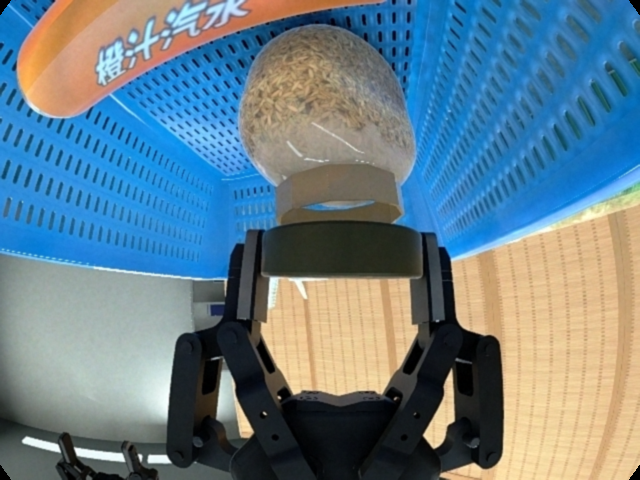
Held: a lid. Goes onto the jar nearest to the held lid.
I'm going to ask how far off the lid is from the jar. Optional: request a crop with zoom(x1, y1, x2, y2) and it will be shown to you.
zoom(160, 80, 420, 340)
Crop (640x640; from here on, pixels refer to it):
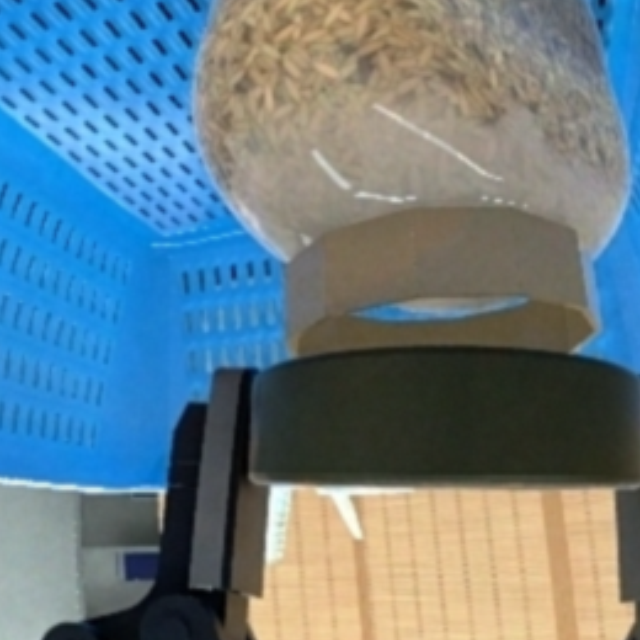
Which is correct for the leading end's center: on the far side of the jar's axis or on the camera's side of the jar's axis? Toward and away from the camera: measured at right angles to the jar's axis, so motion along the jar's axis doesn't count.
Camera's side
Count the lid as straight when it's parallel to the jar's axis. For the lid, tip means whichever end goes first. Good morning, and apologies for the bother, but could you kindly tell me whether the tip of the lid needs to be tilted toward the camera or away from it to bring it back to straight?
Away
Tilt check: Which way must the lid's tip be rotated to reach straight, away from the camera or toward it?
The tip must be rotated 2° away from the camera.
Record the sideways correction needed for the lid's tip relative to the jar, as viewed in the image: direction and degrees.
Left, 5°
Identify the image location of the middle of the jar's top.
(444, 346)
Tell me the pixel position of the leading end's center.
(448, 385)
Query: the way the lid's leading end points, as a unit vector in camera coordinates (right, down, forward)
[0.02, -0.99, 0.15]
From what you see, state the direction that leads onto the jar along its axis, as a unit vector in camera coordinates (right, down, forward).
[-0.06, -0.98, 0.19]
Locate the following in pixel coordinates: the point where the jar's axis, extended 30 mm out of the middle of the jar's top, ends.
(456, 509)
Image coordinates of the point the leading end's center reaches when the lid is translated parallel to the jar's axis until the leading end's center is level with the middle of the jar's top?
(444, 334)
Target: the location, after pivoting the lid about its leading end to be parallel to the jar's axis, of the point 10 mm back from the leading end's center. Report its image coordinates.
(452, 444)
